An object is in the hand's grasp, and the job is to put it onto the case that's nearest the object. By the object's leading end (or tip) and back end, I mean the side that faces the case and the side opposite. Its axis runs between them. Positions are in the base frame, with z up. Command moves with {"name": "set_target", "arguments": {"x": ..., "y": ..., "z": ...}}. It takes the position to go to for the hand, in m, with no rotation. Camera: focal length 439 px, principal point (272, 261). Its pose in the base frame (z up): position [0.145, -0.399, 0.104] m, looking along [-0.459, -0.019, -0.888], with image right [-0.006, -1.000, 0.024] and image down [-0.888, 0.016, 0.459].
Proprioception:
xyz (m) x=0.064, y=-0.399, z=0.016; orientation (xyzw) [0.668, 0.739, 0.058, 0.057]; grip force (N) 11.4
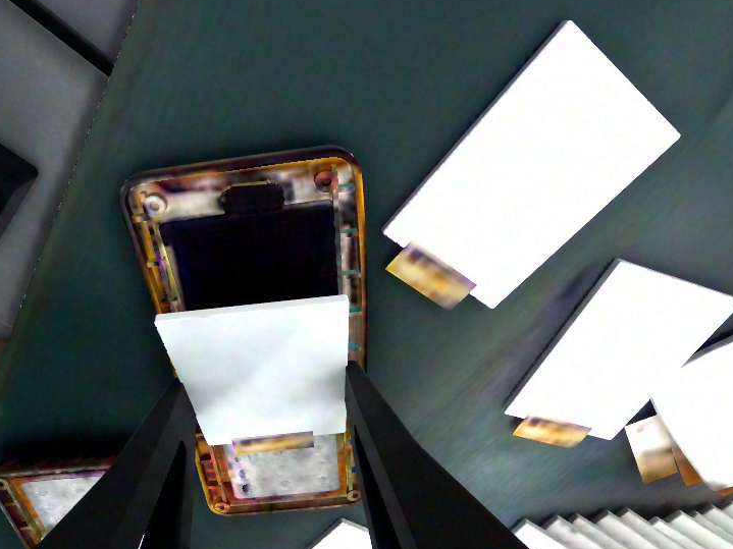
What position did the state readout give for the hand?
x=0.064, y=-0.399, z=0.016

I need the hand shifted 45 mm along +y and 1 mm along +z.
{"name": "set_target", "arguments": {"x": 0.064, "y": -0.354, "z": 0.017}}
